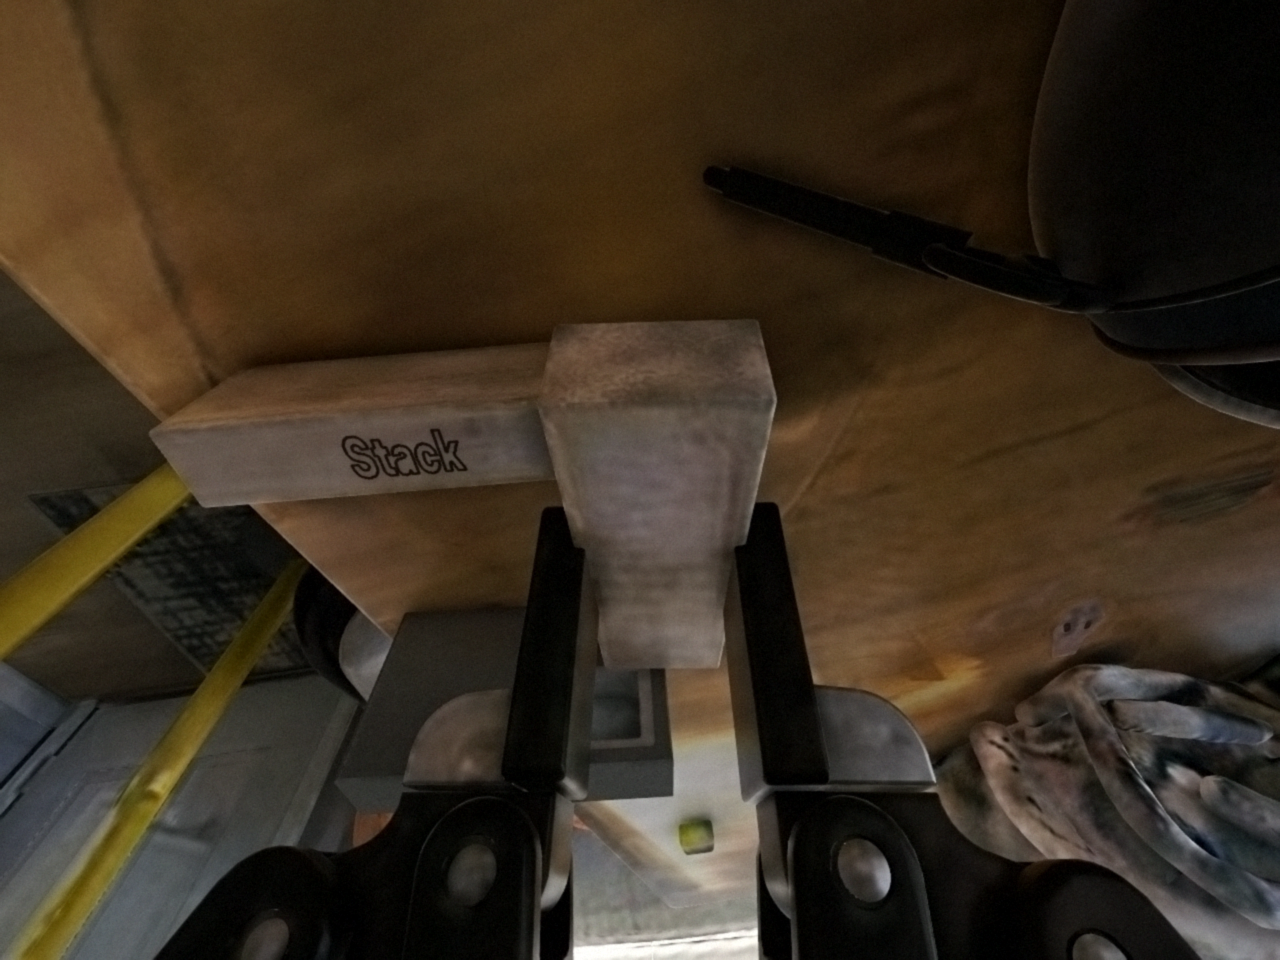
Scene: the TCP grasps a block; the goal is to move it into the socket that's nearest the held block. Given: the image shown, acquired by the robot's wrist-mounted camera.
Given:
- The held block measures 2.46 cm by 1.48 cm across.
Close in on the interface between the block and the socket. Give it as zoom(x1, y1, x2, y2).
zoom(280, 130, 980, 830)
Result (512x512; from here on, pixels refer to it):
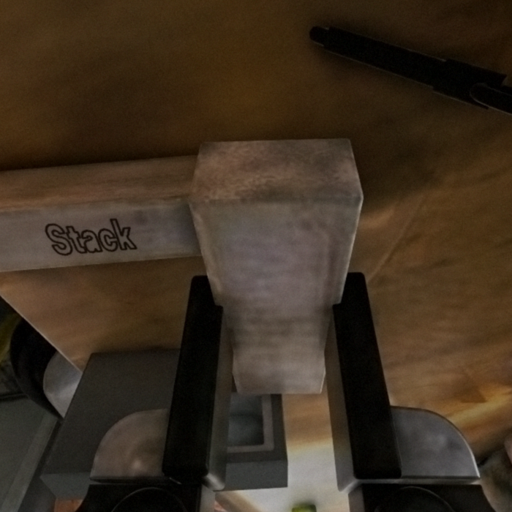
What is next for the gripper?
Tilt the block's rear end 14 degrees to the far side, pivoting on its leading end. Twist it 4 degrees counterclockwise, as seen from its rear end. Move the block 19.2 mm left and 7.1 mm to the near side. Then slide it straight in.
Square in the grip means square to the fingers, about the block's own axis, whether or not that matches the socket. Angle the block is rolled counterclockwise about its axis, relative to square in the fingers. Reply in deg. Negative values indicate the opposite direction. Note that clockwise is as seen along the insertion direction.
0
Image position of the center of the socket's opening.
[220, 421]
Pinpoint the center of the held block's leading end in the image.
[278, 370]
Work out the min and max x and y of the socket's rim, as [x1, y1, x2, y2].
[174, 395, 264, 450]
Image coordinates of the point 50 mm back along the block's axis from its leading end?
[276, 269]
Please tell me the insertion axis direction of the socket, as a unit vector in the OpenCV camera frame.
[0.04, 0.81, 0.59]
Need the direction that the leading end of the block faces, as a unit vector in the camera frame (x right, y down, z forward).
[0.04, 0.65, 0.76]
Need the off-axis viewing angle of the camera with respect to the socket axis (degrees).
31 degrees
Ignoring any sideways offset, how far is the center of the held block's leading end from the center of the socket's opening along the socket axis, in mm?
11.7 mm
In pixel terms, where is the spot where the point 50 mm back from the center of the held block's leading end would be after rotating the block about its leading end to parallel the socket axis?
[276, 231]
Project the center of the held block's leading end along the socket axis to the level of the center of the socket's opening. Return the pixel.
[279, 392]
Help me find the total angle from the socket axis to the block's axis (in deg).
14 degrees
